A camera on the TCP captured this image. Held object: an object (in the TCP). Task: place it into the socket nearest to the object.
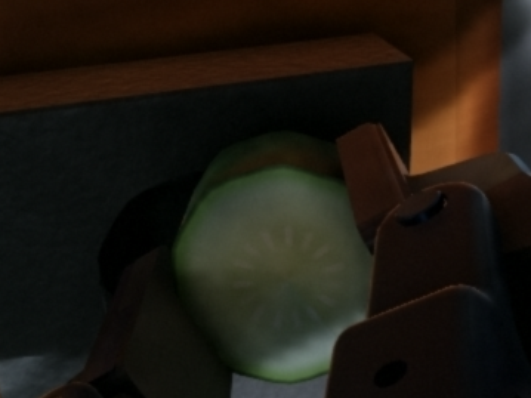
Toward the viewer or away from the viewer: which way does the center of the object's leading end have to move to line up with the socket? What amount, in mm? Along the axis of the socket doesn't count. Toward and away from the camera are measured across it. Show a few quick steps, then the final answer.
Leading end at (288, 231), socket at (207, 272)
Gap along the axis ≈ 6.7 mm
Pushed straight in, it lands at (279, 215)
Its miss has a component of 23.1 px toward the viewer
Scale that way ≈ 4.75 px/mm
Offset = 23.1 / 4.75 = 4.9 mm
Answer: away, 4.9 mm

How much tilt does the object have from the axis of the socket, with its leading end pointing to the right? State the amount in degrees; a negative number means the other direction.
12

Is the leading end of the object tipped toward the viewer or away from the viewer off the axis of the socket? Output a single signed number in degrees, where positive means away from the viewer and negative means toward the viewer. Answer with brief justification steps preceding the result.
Leading end at (288, 231)
10 mm back along its center line: (287, 254)
If it were straight, that would be at (304, 259)
The difference has a component of 10.4 px toward the viewer
At about 5.19 px/mm, that's 10.4 / 5.19 = 2.0 mm
Its back end leans asin(2.0 / 10) = 12° that way, so its leading end points away from the viewer
Answer: 12

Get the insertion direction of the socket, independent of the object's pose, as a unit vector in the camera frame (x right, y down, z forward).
[-0.24, -0.44, 0.86]
